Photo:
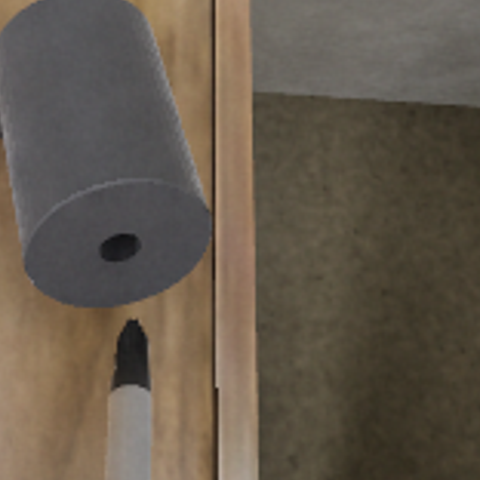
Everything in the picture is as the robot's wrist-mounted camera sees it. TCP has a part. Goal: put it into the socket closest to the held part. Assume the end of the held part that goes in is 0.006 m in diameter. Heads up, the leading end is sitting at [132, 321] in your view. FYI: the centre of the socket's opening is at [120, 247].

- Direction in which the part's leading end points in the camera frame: [-0.04, -0.55, 0.83]
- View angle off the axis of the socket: 52 degrees
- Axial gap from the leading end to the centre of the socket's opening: 12 mm
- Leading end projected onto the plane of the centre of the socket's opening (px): [118, 259]
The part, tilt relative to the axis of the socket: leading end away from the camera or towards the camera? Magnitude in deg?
Away, 7 degrees
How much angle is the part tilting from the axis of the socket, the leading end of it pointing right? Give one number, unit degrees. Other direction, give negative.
11
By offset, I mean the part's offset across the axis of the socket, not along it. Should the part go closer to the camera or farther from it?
Closer
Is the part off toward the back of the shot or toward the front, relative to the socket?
Toward the back
